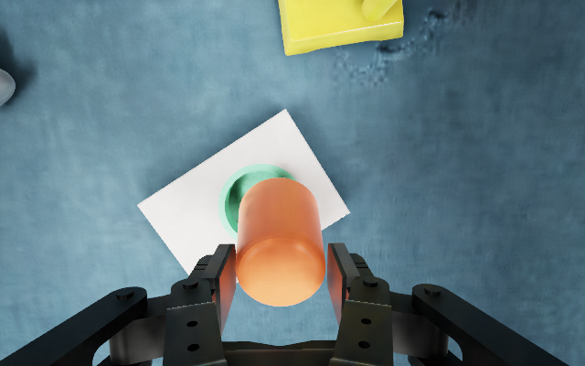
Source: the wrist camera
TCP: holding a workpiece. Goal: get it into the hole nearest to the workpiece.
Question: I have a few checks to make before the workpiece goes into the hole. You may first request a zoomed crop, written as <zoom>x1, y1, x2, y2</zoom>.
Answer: <zoom>130, 90, 340, 300</zoom>
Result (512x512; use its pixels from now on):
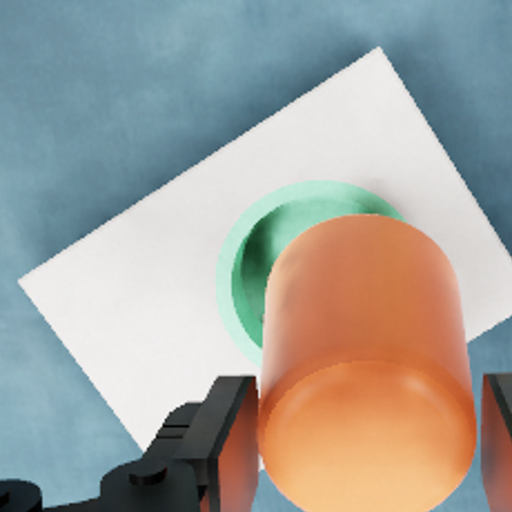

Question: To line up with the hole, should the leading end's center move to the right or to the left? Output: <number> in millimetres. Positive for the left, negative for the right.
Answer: 11

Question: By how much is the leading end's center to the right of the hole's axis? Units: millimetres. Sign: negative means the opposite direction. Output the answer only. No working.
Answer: 11

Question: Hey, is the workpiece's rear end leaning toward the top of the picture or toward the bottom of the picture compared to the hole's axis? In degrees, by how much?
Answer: 15° down

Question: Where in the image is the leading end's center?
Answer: [363, 301]

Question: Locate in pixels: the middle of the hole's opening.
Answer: [322, 286]

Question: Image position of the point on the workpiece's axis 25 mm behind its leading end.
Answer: [362, 361]

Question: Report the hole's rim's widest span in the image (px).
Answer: 182

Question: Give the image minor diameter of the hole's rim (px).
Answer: 175

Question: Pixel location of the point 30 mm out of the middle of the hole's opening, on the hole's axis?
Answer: [314, 317]

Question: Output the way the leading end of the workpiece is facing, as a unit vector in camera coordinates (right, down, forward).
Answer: [-0.03, -0.41, 0.91]

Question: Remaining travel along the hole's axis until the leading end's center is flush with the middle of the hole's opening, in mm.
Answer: Can't tell exactly when looking along the axis: roughly 11 to 33 mm. A side view would help.

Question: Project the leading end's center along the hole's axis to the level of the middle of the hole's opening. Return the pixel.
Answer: [363, 284]

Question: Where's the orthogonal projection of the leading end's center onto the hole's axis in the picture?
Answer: [318, 302]

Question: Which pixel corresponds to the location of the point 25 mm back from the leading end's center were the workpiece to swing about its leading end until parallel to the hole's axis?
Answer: [362, 332]

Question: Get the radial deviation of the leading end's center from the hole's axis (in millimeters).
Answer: 11
